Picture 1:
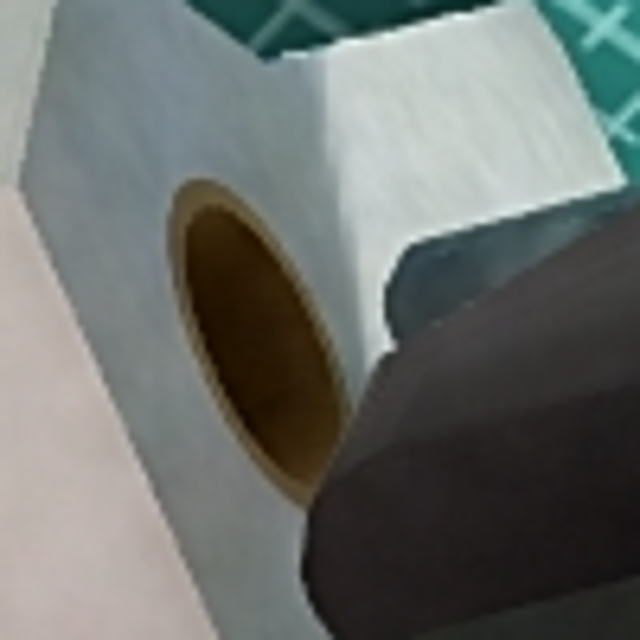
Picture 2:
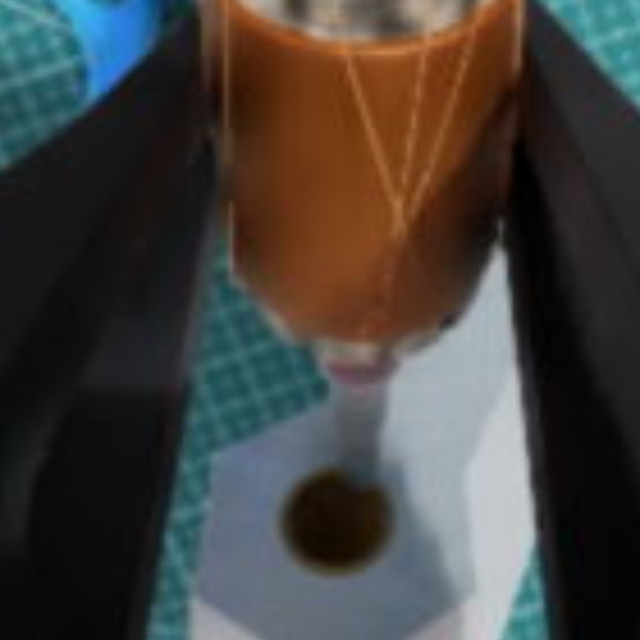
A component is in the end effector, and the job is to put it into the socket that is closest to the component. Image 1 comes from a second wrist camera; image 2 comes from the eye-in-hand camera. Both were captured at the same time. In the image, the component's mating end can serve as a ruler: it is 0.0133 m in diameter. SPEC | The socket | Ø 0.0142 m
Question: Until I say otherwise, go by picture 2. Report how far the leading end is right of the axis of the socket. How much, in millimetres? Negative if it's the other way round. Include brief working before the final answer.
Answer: Leading end at [359, 468], socket at [337, 517]
Gap along the axis ≈ 5.9 mm
Pushed straight in, it lands at [359, 504]
Its miss has a component of 23.0 px right
Scale that way ≈ 6.8 px/mm
Offset = 23.0 / 6.8 = 3.4 mm
=> 3.4
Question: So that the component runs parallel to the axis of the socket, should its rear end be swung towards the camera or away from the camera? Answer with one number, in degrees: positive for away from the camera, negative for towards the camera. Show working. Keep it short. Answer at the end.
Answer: If it were straight, the component would be seen about 45° from end-on
It's seen about 24° from end-on
Its rear end leans 45 - 24 = 21° towards the camera, so its leading end points away from the camera
=> 21
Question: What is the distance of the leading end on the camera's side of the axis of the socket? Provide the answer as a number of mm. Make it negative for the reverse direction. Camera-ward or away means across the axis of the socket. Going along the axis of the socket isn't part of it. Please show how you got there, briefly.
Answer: Picture 2: leading end at [359, 468], socket at [337, 517]
Picture 1: leading end at [413, 312], socket at [264, 345]
Let g be the gap along the axis, d the offset away from picture 2's camera, and s the offset to the right in picture 2
s ≈ 3.4 mm
In picture 2 it looks 5.4 mm out along the axis: 0.68 g + 0.73 d - 0.01 s = 5.4
In picture 1 it looks 6.8 mm out along the axis: 0.94 g + 0.29 d + 0.18 s = 6.8
Solving: g = 6.0 mm, d = 1.8 mm
=> -1.8
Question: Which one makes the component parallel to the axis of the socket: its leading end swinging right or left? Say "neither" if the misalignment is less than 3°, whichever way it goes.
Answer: neither
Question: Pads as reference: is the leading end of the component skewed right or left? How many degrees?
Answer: 0°
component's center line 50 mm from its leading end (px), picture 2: [361, 256]
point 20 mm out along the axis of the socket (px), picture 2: [335, 393]
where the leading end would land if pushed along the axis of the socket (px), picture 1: [303, 368]
